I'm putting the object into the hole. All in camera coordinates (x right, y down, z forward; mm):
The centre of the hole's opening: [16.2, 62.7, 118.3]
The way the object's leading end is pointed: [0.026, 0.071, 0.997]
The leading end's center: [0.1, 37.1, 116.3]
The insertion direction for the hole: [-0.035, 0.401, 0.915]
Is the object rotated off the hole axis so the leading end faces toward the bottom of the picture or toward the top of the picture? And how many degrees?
Up, 20°
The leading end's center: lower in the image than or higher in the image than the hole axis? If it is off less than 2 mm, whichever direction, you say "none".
Higher
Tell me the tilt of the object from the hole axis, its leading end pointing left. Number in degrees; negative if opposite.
-3
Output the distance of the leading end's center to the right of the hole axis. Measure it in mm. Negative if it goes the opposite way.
-17
